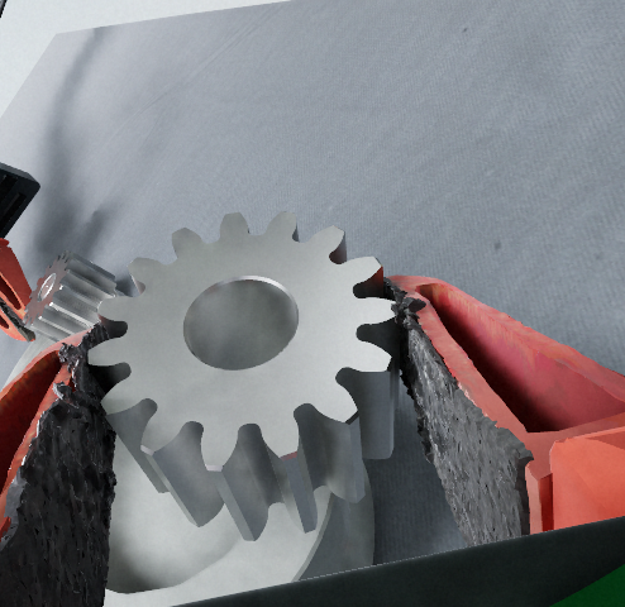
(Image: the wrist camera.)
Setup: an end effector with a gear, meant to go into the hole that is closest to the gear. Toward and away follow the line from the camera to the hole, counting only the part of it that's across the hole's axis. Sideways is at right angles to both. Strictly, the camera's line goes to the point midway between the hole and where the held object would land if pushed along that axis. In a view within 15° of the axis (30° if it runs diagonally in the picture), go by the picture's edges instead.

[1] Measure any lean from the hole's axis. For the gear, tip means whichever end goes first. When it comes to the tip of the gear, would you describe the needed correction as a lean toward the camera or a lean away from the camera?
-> Toward

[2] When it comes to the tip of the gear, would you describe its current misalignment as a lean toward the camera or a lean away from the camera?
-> Away

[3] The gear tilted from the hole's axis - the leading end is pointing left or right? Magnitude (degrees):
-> Left, 2°

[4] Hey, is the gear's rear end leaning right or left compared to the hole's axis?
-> Right

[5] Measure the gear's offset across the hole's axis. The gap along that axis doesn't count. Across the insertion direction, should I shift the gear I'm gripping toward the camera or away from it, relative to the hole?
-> I should shift it away from the camera.

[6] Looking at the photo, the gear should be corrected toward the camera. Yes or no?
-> No
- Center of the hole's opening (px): (154,468)
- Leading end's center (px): (268,411)
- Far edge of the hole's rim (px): (112,385)
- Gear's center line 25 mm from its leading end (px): (241,321)
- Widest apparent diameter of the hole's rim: 250 px
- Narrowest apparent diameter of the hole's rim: 203 px
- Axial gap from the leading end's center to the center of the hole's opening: 25.0 mm
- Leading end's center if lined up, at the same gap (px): (107,407)
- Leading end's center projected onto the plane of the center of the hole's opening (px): (292,473)
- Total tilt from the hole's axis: 3°
